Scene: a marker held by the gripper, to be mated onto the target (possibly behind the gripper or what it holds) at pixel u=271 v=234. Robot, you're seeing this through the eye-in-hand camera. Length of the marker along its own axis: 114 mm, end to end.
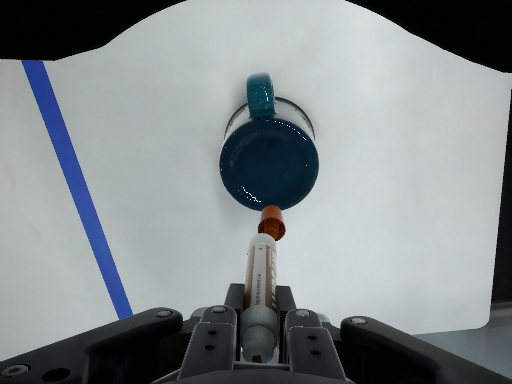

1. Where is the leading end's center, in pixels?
(262, 246)

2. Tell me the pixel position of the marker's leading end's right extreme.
(276, 246)

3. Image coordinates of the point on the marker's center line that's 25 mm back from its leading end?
(261, 264)

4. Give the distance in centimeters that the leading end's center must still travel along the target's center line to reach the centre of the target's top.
1.03 cm

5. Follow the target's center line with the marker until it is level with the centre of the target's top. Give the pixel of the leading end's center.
(262, 237)

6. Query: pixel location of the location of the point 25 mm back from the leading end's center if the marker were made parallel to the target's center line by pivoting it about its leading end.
(261, 269)

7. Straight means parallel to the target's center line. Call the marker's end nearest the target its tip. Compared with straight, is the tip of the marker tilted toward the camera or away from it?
The tip is tilted 8° away from the camera.

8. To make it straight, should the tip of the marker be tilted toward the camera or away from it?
The tip should be tilted 8° toward the camera.

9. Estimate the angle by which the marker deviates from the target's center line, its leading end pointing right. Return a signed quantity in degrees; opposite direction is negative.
0

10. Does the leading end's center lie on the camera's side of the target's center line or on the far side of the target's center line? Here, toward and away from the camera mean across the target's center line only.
far side
